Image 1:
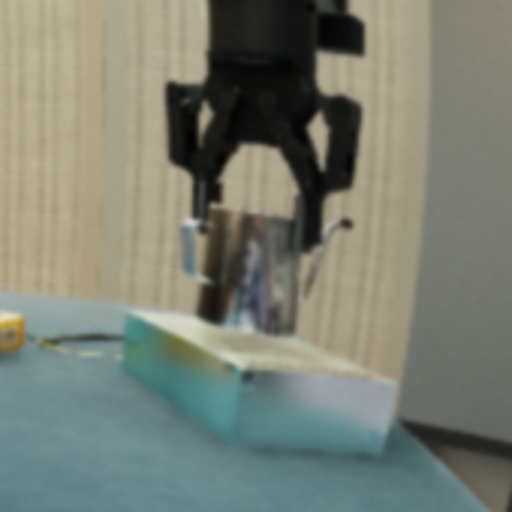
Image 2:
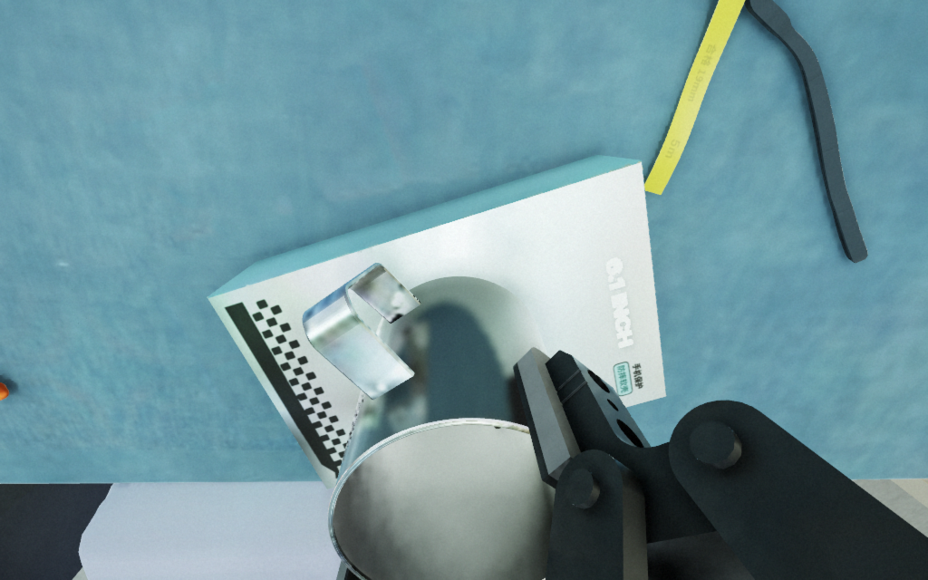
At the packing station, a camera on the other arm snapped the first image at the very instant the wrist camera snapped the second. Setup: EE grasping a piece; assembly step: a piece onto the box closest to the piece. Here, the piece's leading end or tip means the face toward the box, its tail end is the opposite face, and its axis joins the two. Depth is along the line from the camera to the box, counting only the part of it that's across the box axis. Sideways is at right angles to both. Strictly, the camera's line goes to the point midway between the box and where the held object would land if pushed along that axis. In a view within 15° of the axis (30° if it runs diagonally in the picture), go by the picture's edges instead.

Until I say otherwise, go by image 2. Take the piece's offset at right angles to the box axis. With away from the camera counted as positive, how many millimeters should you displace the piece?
6.8 mm
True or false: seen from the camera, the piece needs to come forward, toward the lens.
False
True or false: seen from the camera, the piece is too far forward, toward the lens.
True
